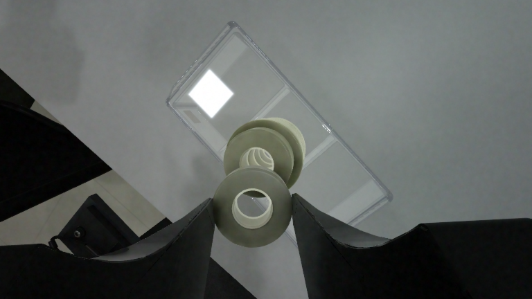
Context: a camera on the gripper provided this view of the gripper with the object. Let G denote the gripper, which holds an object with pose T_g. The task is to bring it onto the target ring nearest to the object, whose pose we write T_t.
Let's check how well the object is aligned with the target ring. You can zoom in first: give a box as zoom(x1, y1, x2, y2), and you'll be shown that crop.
zoom(150, 30, 400, 280)
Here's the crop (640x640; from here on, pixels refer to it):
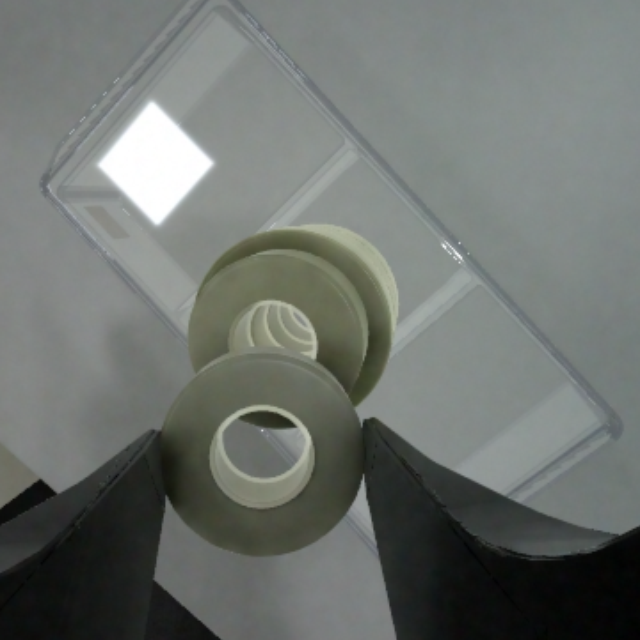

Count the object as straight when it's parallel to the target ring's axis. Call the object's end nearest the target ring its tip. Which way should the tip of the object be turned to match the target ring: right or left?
Right

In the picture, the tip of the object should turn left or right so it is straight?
right

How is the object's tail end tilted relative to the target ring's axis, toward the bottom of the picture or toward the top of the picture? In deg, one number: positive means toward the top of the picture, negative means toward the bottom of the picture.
7.6

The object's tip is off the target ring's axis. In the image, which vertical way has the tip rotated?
Down

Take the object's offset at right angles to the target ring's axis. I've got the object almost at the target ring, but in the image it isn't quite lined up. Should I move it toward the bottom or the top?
top

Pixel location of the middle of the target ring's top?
[272, 344]

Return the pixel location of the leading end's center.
[264, 437]

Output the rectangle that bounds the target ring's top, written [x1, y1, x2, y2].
[186, 255, 362, 430]

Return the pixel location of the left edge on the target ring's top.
[185, 340]

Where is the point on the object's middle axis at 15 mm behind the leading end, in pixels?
[262, 453]

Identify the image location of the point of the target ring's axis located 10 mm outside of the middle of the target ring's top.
[262, 354]

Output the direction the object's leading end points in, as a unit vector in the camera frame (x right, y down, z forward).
[-0.02, -0.04, 1.00]

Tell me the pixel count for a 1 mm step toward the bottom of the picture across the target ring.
3.7

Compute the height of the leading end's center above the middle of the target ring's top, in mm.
7.6 mm

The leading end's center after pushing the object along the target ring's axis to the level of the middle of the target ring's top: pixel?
[271, 426]
